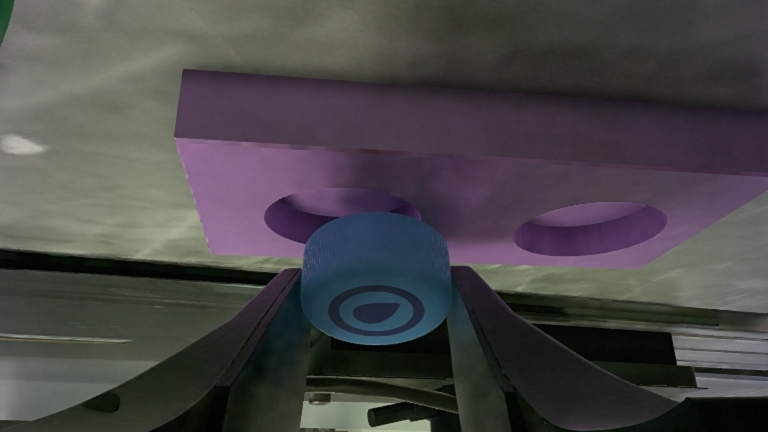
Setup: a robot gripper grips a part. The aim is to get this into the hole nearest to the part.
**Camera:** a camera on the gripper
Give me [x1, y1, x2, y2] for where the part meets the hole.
[180, 102, 510, 432]
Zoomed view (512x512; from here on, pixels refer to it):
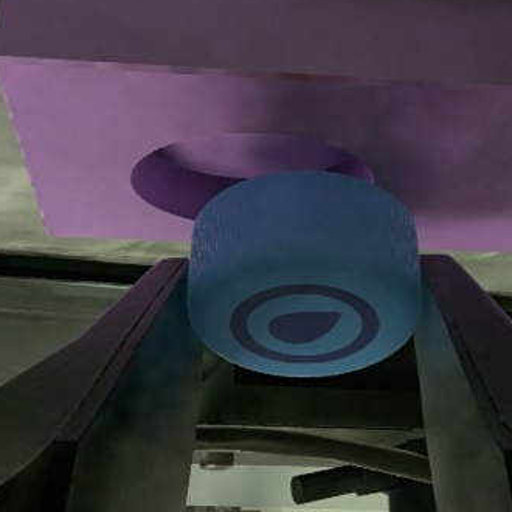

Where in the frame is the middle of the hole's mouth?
[253, 185]

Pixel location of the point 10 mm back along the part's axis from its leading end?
[304, 300]

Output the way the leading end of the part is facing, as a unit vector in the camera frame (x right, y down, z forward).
[-0.01, -0.76, 0.64]

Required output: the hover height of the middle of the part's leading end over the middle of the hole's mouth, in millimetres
7.2 mm

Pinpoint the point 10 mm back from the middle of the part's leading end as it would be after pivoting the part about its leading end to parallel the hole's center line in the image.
[305, 309]

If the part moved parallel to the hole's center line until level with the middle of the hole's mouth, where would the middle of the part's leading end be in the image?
[304, 197]

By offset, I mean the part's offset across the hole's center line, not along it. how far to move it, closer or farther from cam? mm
closer, 4.9 mm

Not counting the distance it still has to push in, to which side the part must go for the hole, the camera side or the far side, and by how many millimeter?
To the camera side, 4.9 mm.

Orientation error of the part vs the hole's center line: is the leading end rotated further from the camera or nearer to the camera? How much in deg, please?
Further, 17 degrees

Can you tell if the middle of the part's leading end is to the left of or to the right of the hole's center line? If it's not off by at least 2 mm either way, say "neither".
Right
